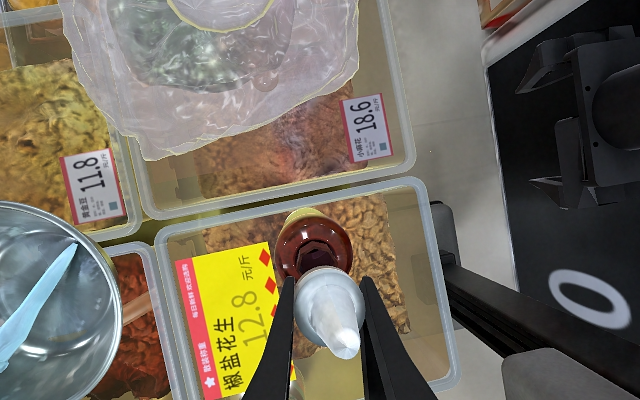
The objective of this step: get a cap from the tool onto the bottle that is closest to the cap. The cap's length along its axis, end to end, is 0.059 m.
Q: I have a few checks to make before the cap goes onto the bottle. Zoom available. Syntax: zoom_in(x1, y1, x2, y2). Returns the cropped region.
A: zoom_in(210, 130, 480, 400)
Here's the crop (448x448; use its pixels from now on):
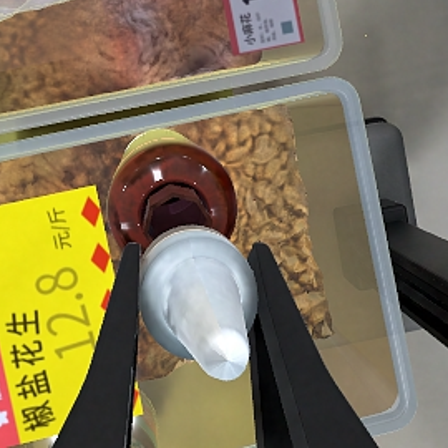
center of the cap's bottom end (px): (190, 279)
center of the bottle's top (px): (178, 227)
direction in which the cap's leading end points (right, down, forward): [-0.08, 0.10, 0.99]
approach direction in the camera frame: [-0.07, -0.02, 1.00]
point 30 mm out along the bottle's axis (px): (185, 252)
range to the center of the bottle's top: 17.4 cm
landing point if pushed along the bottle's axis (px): (181, 245)

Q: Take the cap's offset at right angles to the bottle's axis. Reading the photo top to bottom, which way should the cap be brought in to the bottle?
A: Toward the top

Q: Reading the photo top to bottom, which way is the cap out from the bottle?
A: Toward the bottom

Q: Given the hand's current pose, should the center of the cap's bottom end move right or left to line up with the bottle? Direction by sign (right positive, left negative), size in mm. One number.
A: -1

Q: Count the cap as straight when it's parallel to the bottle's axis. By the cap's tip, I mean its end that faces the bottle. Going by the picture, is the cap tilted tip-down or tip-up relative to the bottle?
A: tip-down
